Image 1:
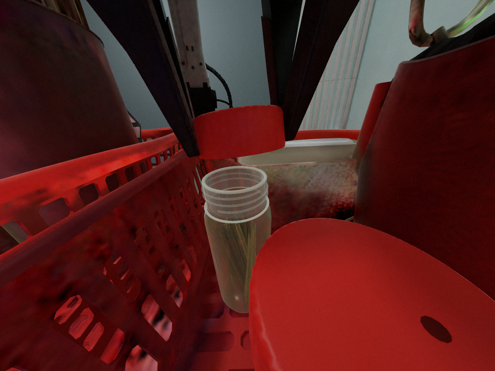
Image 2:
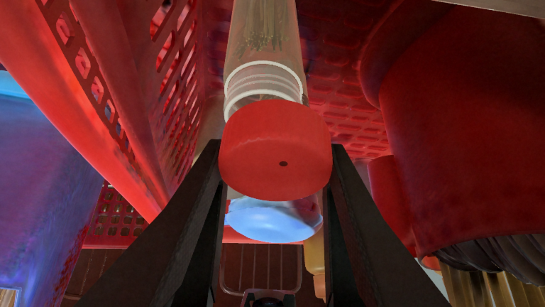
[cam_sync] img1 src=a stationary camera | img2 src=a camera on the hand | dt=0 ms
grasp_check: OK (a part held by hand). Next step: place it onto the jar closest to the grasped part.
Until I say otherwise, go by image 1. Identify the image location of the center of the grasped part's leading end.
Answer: (242, 150)

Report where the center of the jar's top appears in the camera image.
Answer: (234, 176)

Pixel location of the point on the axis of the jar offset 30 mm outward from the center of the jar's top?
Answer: (228, 113)

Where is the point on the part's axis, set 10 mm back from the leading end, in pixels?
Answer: (239, 129)

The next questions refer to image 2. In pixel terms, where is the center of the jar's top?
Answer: (263, 120)

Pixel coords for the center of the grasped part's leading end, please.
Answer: (276, 141)

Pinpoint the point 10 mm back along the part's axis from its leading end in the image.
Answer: (275, 161)

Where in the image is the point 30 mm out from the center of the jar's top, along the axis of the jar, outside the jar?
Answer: (262, 182)

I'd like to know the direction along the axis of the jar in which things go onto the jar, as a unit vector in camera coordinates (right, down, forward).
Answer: [-0.01, -0.85, 0.52]

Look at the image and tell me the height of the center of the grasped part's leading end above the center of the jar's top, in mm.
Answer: 13

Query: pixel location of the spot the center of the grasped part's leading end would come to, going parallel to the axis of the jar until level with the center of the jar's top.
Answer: (275, 117)

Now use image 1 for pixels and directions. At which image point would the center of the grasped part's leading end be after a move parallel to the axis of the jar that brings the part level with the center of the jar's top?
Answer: (243, 173)

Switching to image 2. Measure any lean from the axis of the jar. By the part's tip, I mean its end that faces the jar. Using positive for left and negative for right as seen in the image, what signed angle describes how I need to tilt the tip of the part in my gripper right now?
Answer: 3.2°

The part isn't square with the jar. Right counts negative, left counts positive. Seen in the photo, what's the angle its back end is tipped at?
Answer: 3.2°

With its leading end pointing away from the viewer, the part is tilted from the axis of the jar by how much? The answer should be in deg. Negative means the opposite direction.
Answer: 7.5

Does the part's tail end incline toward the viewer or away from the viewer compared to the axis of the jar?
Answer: toward

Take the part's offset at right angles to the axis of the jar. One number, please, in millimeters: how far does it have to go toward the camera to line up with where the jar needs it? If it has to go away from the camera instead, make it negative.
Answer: -2 mm

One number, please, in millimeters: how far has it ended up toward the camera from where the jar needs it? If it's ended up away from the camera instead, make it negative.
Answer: +2 mm

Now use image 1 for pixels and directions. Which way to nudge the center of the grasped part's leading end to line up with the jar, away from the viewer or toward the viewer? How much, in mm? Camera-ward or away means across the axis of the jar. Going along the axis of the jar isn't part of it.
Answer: 3 mm toward

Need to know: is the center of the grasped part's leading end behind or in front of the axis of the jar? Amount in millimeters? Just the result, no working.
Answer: 3 mm behind
